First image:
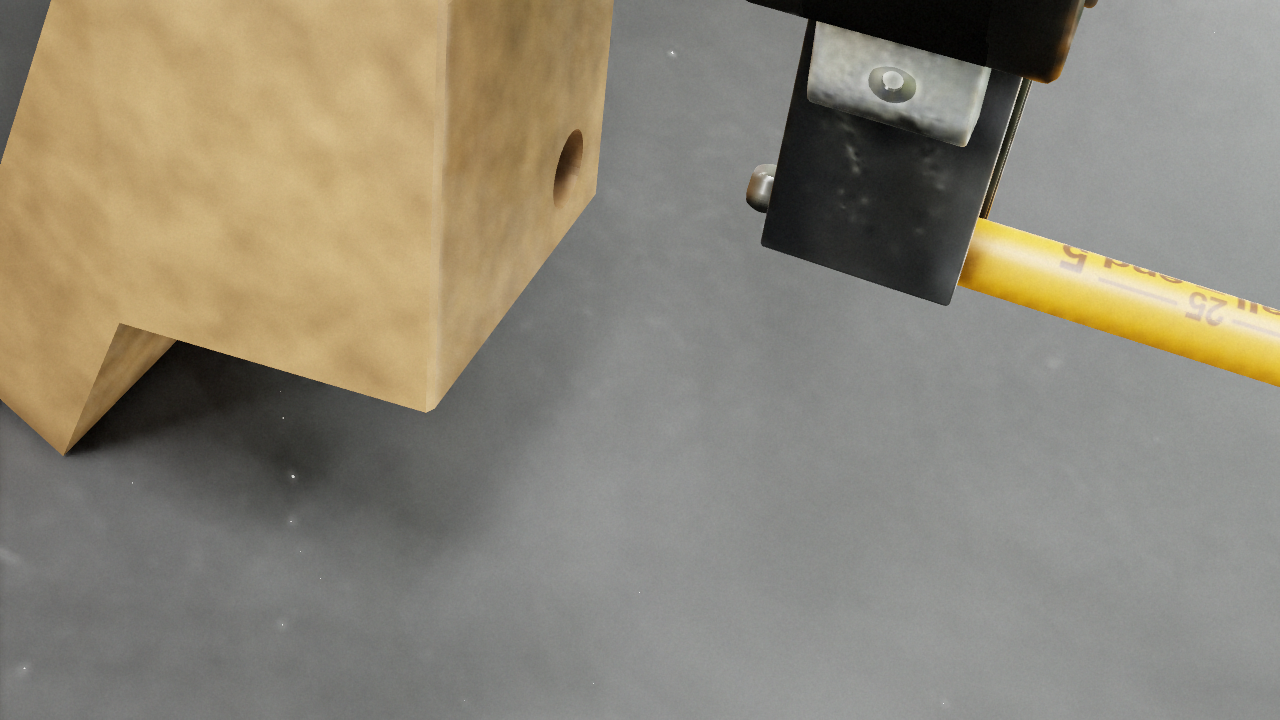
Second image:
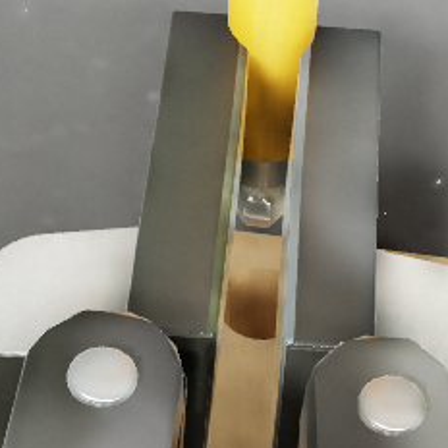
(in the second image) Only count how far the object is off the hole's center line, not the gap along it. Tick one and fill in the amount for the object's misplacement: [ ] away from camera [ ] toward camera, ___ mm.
Toward camera, 3.9 mm
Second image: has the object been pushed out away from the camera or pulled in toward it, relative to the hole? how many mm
pulled in toward the camera, 3.9 mm
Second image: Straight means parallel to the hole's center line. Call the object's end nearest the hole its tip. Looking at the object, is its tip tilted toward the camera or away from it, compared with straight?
toward
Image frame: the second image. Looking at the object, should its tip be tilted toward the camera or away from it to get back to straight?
away
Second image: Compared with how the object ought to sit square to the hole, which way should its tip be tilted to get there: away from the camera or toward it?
Away from the camera
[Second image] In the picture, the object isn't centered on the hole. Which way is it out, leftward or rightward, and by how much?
Leftward, 0.7 mm
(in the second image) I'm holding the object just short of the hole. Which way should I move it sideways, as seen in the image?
Right.
